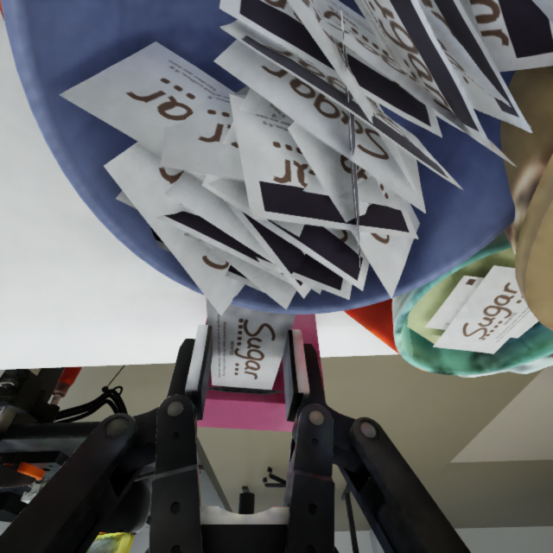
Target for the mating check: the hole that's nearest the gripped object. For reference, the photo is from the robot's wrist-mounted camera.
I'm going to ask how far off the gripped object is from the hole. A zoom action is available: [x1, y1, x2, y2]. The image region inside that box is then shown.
[160, 270, 300, 410]
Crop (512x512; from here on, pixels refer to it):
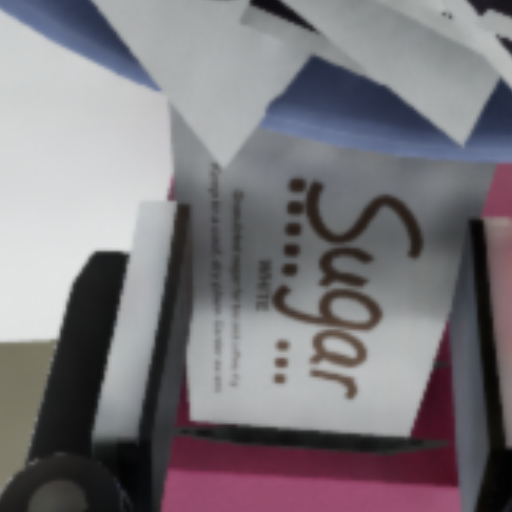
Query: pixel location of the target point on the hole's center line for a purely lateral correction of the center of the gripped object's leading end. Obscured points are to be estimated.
(304, 430)
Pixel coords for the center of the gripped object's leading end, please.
(300, 428)
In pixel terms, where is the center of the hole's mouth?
(303, 438)
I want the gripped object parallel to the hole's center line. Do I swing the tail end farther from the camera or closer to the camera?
Closer
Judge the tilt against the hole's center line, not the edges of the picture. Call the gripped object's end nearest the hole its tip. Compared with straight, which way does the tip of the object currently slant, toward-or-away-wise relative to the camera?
Toward the camera
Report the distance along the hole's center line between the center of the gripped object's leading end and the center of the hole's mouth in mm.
2.4 mm
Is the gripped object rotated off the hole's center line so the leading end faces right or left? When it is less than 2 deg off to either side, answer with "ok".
ok
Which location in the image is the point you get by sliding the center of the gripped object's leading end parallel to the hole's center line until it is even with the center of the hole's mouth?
(299, 436)
